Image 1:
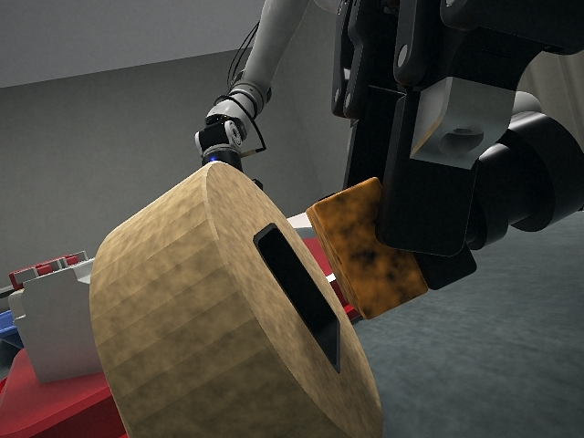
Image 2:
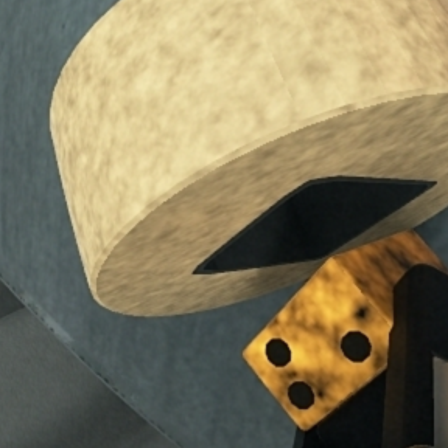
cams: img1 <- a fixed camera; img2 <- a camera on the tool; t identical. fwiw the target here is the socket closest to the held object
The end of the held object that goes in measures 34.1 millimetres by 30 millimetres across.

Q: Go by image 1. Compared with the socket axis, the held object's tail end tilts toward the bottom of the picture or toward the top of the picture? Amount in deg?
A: Down, 6 degrees
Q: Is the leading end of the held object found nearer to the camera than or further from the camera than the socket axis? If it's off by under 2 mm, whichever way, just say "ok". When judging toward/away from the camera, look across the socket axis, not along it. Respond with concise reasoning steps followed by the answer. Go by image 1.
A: Image 1: leading end at [331, 259], socket at [302, 287]
Image 2: leading end at [330, 286], socket at [317, 227]
Let g be the gap along the axis, d the offset away from image 1's camera, and s the offset downward in image 1
s ≈ -2.3 mm
In image 1 it looks 11.5 mm out along the axis: 0.97 g + 0.24 d = 11.5
In image 2 it looks -2.3 mm across the axis (right is positive): 0.9 d + 0.44 s = -2.3
Solving: g = 12.2 mm, d = -1.4 mm
Final answer: ok
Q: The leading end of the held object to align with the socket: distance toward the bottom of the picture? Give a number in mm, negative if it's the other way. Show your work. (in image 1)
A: Leading end at [331, 259], socket at [302, 287]
Gap along the axis ≈ 12.1 mm
Pushed straight in, it lands at [296, 280]
Its miss has a component of 8.0 px toward the top of the picture
Scale that way ≈ 3.42 px/mm
Offset = 8.0 / 3.42 = 2.3 mm
Final answer: 2.3
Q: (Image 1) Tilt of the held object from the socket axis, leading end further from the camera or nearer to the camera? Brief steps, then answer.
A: If it were straight, the held object would be seen about 82° from end-on
It's seen about 97° from end-on
Its tail end leans 97 - 82 = 15° further from the camera, so its leading end points nearer to the camera
Final answer: Nearer
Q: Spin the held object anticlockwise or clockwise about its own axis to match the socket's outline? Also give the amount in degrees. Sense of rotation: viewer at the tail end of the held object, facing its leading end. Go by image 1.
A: Anticlockwise, 3 degrees
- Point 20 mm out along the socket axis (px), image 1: [359, 252]
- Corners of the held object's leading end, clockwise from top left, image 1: [304, 210], [313, 203], [367, 322], [346, 303]
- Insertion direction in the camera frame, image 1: [-0.83, 0.53, 0.17]
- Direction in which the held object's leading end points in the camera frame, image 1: [-0.91, 0.41, -0.06]
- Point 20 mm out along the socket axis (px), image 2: [358, 320]
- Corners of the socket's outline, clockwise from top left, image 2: [194, 273], [312, 180], [431, 185], [321, 257]
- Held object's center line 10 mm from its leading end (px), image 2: [364, 327]
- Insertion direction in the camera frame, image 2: [-0.40, -0.88, 0.23]
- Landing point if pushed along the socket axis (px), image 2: [305, 230]
